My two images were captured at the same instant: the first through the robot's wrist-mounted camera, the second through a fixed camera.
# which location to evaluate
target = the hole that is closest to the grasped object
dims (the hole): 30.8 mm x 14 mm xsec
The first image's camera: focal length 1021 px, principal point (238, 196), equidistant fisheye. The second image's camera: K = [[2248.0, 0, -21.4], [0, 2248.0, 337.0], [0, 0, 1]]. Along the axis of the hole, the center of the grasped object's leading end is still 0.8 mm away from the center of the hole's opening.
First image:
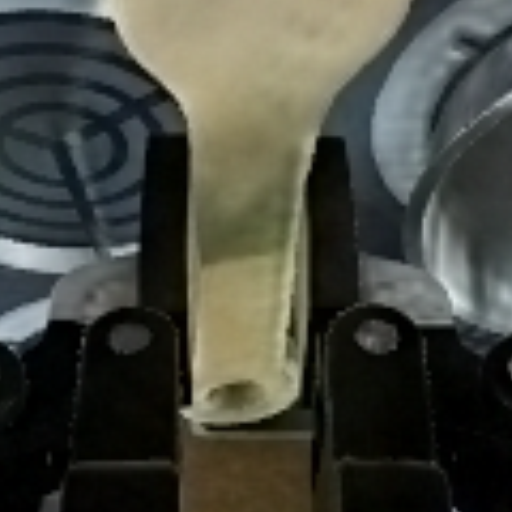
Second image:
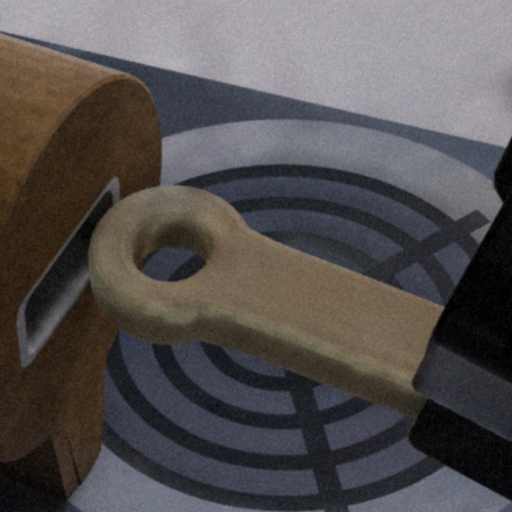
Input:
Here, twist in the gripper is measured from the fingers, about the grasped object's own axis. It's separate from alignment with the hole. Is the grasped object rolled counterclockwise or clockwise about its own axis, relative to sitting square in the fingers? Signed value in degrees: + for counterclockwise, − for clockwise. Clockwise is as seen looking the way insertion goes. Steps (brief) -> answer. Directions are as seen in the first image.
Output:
Across its leading end, its midline runs from (204, 408) to (260, 402)
Square in the fingers, that would run from (204, 405) to (260, 405)
So it's rolled about 7° counterclockwise
Answer: 7

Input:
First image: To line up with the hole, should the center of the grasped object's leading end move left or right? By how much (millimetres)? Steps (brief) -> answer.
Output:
Leading end at (232, 405), hole at (272, 403)
Gap along the axis ≈ 0.8 mm
Pushed straight in, it lands at (232, 407)
Its miss has a component of 39.1 px left
Scale that way ≈ 4.57 px/mm
Offset = 39.1 / 4.57 = 8.6 mm
Answer: Right, 8.6 mm

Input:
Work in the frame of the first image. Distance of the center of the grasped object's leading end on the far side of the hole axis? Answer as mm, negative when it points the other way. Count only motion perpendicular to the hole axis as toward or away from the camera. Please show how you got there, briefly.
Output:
The first image: leading end at (232, 405), hole at (272, 403)
The second image: leading end at (98, 235), hole at (70, 271)
Let g be the gap along the axis, d the offset away from the first image's camera, and s the offset to the right in the first image
s ≈ -8.6 mm
In the first image it looks -1.8 mm out along the axis: 0.4 g + 0.92 d + 0.04 s = -1.8
In the second image it looks 2.4 mm out along the axis: 0.93 g + 0.26 d - 0.25 s = 2.4
Solving: g = 0.8 mm, d = -1.9 mm
Answer: -1.9

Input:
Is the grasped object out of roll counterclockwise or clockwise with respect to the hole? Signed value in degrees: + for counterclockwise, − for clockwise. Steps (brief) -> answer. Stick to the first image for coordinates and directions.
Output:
Across its leading end, its midline runs from (204, 408) to (260, 402)
Matched to the hole, that would run from (204, 405) to (260, 405)
So it's rolled about 7° counterclockwise
Answer: 7

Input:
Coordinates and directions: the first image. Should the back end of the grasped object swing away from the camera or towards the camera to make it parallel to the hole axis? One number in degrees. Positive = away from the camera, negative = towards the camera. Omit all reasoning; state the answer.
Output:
-4

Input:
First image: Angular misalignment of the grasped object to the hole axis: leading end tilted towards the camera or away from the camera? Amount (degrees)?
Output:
Towards, 4 degrees
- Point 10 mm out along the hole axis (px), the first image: (275, 384)
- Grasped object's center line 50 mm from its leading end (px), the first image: (241, 277)
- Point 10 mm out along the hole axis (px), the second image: (123, 290)
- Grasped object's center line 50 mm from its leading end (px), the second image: (369, 344)
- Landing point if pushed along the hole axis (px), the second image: (94, 233)

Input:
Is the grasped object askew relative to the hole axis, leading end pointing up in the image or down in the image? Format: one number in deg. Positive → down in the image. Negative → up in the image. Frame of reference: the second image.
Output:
-3

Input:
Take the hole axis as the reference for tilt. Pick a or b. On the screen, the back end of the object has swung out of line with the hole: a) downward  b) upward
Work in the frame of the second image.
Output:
a

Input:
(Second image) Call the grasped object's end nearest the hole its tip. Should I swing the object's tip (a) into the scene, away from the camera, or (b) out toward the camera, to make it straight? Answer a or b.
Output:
a

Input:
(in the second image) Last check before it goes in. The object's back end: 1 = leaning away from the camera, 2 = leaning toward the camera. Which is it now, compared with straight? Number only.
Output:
1
